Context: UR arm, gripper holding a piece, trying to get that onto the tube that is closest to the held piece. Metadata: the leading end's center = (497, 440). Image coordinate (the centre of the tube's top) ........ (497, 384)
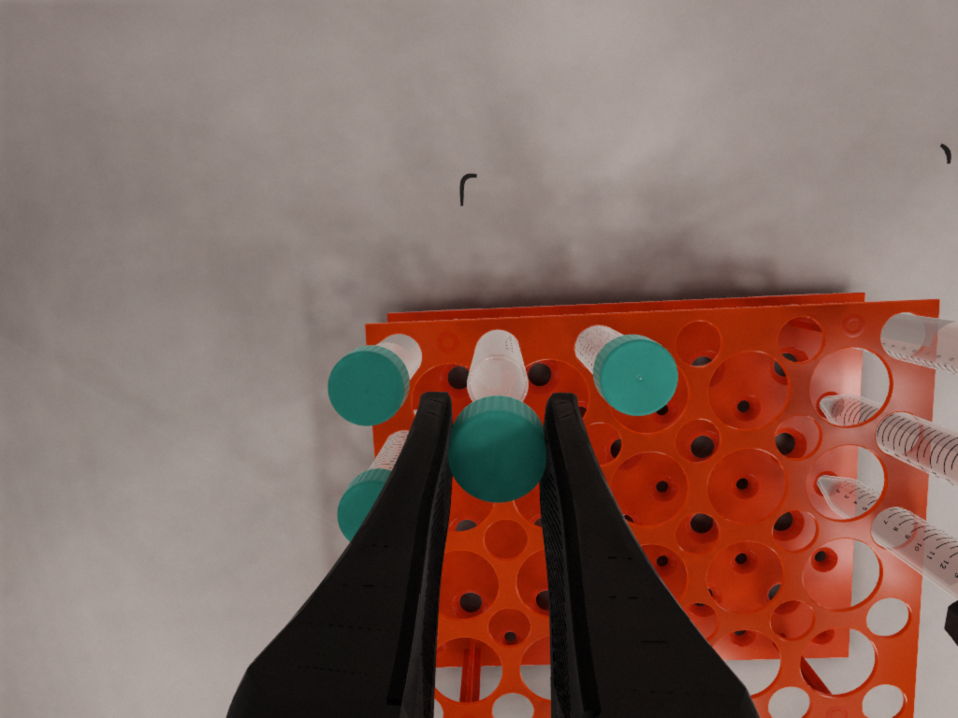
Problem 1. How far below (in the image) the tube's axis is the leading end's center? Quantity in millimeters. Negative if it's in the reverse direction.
7.2
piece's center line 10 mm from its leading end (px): (497, 457)
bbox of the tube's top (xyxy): [466, 353, 528, 414]
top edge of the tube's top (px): (497, 353)
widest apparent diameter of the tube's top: 62 px
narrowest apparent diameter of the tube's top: 60 px
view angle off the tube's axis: 11°
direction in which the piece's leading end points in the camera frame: [0.04, -0.24, 0.97]
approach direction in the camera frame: [0.03, -0.15, 0.99]
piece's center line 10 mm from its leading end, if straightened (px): (497, 453)
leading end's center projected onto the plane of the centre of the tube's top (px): (497, 410)
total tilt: 5°
